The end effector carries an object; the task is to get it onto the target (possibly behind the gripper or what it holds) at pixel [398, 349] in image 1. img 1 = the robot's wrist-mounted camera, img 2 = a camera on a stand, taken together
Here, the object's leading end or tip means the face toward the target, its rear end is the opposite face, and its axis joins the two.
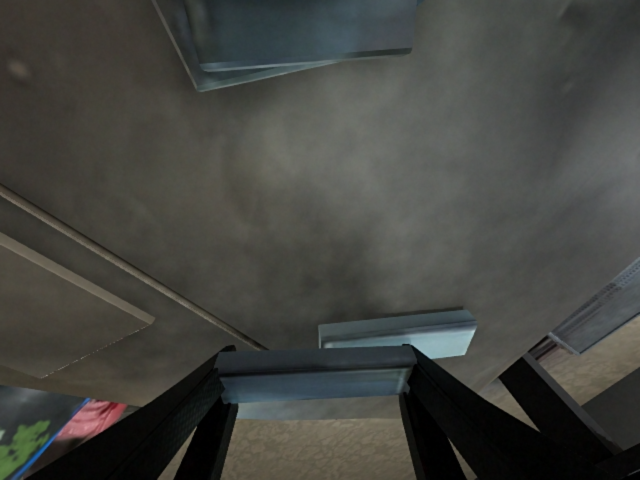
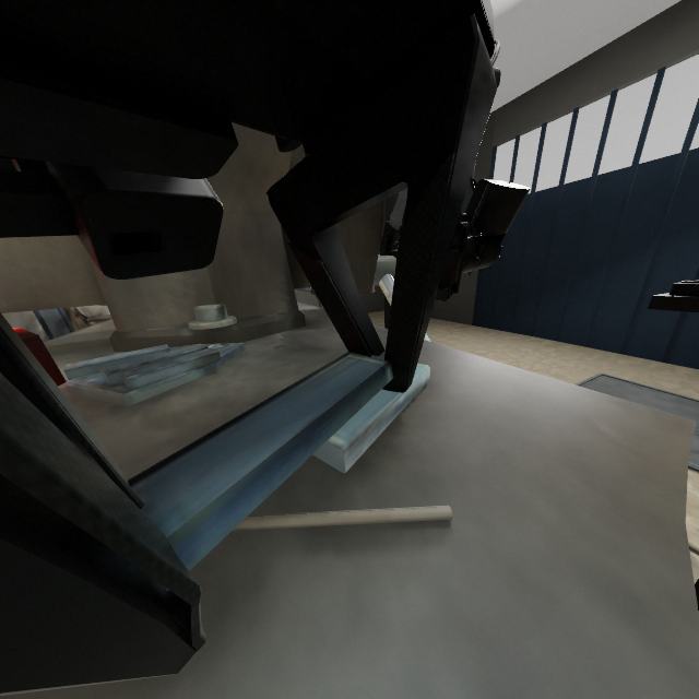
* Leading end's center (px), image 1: (316, 365)
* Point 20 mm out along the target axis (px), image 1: (424, 405)
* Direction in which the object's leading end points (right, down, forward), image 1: [-0.05, -0.48, 0.87]
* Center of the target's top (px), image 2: (374, 388)
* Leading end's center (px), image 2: (302, 425)
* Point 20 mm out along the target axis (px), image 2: (372, 333)
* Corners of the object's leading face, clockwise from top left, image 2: (132, 510), (349, 366), (395, 377), (164, 594)
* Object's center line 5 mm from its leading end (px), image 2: (298, 408)
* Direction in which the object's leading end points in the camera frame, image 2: [0.11, 0.93, 0.36]
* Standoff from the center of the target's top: 3.6 mm
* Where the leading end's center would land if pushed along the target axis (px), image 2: (303, 437)
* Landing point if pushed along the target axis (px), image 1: (315, 356)

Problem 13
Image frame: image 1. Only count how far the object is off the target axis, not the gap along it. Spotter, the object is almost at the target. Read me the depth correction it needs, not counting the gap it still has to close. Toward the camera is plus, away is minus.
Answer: -9.2 mm

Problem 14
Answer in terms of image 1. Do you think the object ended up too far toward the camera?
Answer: Yes

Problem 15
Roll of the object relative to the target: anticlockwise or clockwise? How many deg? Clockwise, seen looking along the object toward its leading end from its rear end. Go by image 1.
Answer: Clockwise, 1 degree

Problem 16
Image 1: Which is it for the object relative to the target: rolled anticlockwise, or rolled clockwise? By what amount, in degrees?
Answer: Clockwise, 1 degree

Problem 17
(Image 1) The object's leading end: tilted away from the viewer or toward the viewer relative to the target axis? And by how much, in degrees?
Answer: Away, 2 degrees

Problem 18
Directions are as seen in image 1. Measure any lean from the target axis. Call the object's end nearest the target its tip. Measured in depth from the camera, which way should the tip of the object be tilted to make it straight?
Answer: Toward the camera

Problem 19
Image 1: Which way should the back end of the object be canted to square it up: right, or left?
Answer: It should be canted right.

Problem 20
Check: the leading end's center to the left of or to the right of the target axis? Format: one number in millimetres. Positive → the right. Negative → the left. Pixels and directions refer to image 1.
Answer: -30.0

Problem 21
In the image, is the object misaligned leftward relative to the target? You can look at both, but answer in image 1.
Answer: Yes

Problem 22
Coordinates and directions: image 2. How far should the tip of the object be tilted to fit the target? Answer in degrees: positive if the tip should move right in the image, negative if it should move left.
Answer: -3°

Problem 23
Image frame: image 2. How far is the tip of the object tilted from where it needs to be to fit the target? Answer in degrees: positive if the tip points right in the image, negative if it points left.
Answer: +3°
